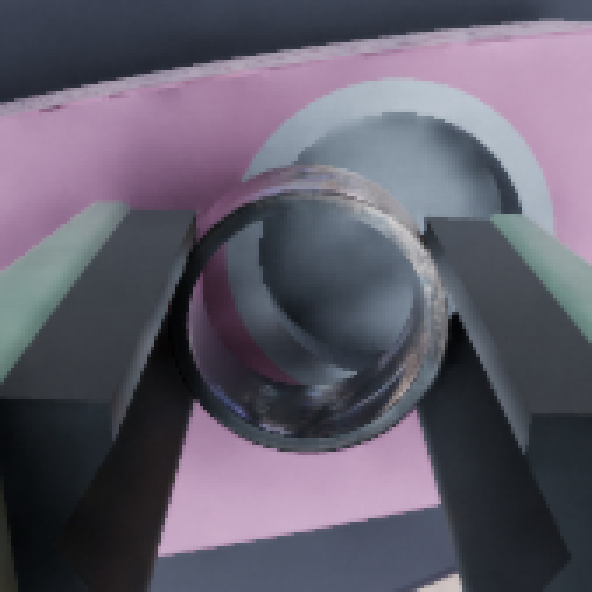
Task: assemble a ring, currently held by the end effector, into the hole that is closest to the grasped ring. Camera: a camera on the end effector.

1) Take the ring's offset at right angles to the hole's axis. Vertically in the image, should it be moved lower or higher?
Higher

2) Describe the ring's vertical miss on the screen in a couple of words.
Too far down

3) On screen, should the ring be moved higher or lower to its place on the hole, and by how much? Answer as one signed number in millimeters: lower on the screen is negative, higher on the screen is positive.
+3 mm

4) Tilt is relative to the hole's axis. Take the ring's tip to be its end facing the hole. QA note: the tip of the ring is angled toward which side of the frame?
Right

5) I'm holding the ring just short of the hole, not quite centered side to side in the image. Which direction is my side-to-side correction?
Rightward.
